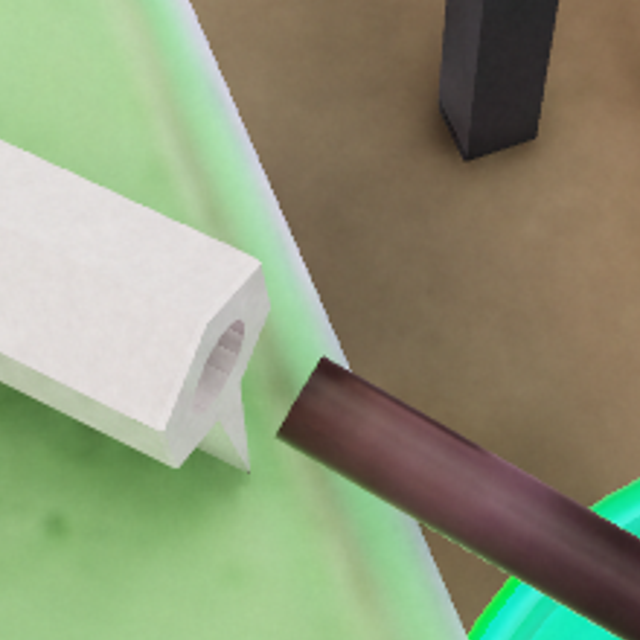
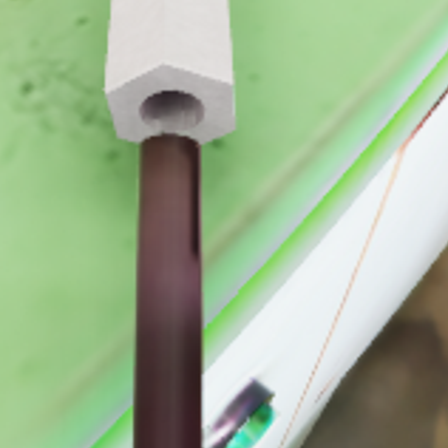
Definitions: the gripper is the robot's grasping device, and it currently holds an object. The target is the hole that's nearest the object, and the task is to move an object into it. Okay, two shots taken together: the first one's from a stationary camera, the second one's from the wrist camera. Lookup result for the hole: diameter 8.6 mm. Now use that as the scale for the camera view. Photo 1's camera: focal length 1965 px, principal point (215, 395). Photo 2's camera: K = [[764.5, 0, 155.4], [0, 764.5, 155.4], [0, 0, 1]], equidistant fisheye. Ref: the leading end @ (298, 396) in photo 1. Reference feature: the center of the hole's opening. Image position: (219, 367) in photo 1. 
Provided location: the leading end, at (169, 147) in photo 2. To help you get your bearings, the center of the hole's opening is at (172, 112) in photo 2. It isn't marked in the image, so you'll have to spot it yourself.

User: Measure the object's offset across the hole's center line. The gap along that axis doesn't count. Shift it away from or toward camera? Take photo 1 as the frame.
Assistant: Away
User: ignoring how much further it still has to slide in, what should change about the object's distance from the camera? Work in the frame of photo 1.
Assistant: make it farther
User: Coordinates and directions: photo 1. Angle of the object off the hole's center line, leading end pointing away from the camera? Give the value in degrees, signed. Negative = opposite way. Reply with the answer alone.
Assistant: -11
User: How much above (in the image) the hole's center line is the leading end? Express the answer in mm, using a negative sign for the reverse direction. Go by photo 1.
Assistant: 1
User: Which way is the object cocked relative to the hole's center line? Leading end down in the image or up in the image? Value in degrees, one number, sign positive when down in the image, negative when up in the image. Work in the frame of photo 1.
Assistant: -4
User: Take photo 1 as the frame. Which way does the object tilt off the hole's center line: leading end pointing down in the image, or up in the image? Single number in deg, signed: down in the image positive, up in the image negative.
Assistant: -4
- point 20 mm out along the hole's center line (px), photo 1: (440, 473)
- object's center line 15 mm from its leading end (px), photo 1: (463, 492)
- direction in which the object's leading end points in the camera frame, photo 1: [-0.86, -0.50, 0.07]
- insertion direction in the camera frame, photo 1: [-0.87, -0.42, 0.26]
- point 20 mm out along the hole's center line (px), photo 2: (171, 246)
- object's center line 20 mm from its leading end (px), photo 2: (168, 308)
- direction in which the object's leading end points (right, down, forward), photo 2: [0.01, -0.91, 0.42]
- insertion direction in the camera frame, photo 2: [0.02, -0.80, 0.60]
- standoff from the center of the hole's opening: 7 mm
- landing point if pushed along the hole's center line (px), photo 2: (170, 100)
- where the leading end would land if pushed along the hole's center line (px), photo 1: (216, 357)
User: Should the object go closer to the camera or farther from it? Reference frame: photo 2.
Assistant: Farther
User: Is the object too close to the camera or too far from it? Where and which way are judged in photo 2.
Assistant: Too close
